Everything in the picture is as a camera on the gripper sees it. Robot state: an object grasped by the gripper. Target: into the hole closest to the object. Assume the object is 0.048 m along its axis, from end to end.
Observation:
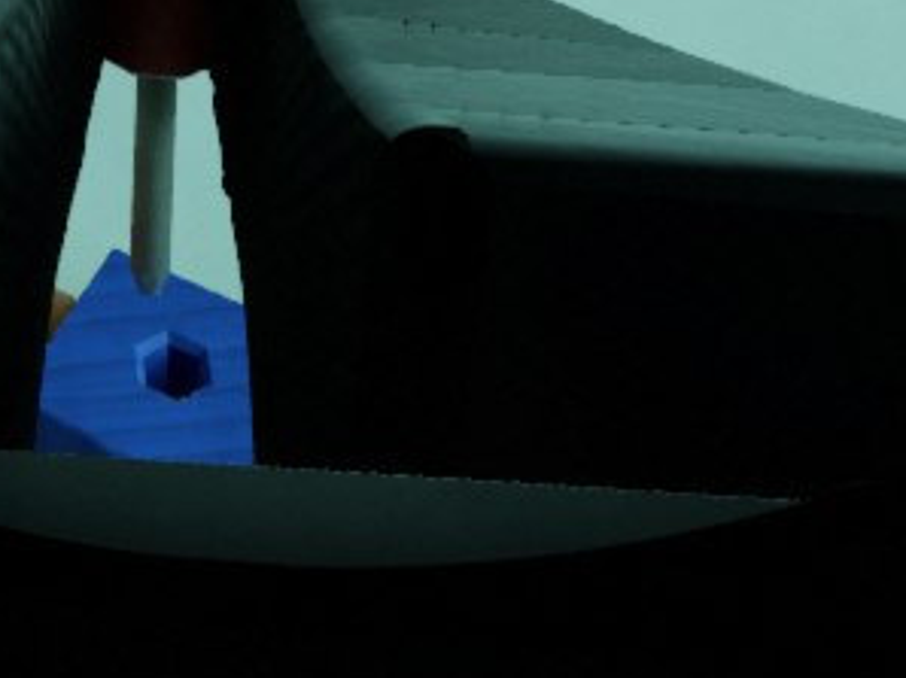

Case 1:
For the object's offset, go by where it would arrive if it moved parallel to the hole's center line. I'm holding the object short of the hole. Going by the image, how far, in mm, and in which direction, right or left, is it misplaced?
2.8 mm, left
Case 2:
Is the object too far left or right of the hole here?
left
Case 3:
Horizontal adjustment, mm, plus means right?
2.8 mm
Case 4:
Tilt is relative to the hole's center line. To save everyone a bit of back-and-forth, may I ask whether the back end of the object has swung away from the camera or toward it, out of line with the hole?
Away
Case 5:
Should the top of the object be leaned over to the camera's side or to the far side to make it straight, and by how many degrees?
To the camera's side, 9 degrees.
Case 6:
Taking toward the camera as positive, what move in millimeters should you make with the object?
1.6 mm
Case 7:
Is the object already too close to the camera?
No
